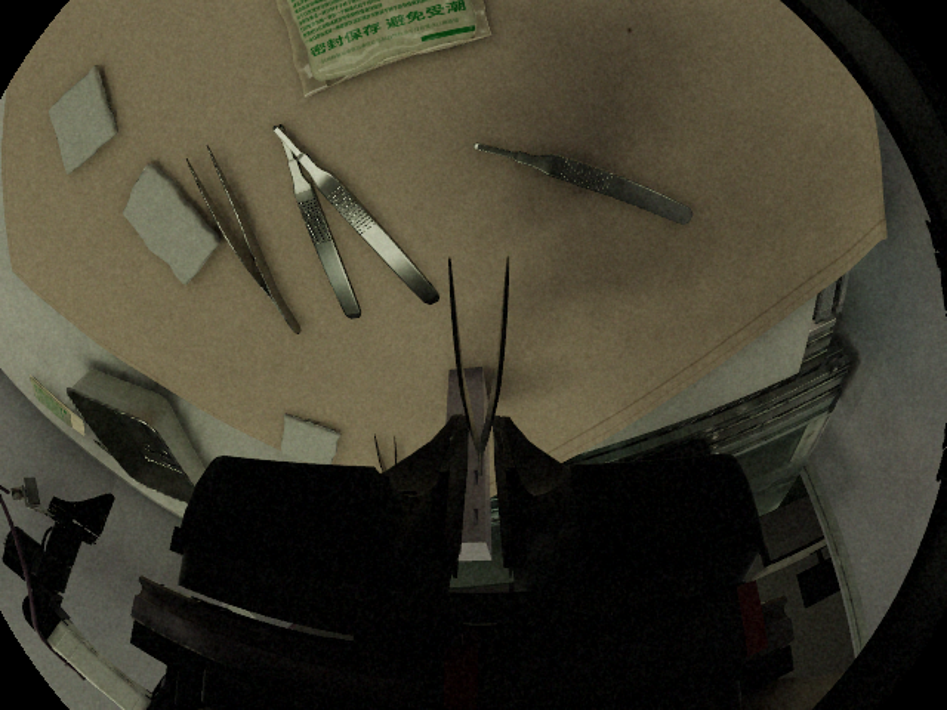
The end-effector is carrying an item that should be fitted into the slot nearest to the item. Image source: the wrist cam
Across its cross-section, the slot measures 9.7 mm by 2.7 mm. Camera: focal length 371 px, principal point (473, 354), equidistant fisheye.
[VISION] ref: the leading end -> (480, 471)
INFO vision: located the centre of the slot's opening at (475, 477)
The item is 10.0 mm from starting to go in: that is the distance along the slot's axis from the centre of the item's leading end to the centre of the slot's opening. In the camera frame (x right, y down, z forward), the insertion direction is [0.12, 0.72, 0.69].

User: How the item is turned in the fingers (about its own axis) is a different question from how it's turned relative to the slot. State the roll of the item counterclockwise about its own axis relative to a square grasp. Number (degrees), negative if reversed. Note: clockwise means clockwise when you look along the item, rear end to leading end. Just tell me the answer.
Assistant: +1.4
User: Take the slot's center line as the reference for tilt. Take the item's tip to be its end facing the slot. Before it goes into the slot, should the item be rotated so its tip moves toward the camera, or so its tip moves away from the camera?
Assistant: It should be rotated so its tip moves toward the camera.
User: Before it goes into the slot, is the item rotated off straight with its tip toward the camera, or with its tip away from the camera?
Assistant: It's rotated with its tip away from the camera.
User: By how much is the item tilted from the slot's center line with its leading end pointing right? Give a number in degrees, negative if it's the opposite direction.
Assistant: -3.6
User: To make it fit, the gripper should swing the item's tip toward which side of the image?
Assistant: Right
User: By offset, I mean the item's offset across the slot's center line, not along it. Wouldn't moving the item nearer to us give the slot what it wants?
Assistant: No
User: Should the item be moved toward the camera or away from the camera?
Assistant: away from the camera
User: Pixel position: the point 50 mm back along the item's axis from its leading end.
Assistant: (479, 432)
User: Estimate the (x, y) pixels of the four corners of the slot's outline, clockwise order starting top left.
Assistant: (473, 470), (478, 469), (478, 485), (473, 485)
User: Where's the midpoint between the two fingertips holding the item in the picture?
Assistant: (480, 411)
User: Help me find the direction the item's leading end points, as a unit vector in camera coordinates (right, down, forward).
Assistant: [0.02, 0.59, 0.81]
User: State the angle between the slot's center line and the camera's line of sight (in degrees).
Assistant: 28.2°
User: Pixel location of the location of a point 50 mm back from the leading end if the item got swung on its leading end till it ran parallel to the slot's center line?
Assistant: (467, 414)
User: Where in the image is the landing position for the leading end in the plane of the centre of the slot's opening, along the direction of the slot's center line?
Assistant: (482, 479)
